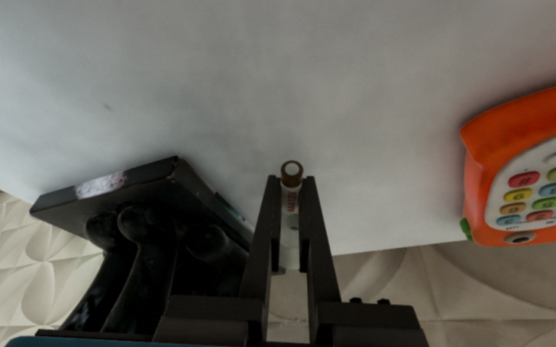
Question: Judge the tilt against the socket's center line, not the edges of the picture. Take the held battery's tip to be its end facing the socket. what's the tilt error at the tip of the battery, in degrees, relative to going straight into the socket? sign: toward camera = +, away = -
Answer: -9°

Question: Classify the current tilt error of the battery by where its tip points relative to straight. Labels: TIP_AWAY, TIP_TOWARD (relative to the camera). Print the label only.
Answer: TIP_AWAY

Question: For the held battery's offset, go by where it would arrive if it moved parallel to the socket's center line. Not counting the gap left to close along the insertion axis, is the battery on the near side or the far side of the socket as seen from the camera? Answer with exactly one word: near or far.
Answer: far

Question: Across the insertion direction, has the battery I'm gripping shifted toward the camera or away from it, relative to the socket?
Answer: It has shifted away from the camera.

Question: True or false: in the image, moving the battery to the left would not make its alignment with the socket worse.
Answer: False
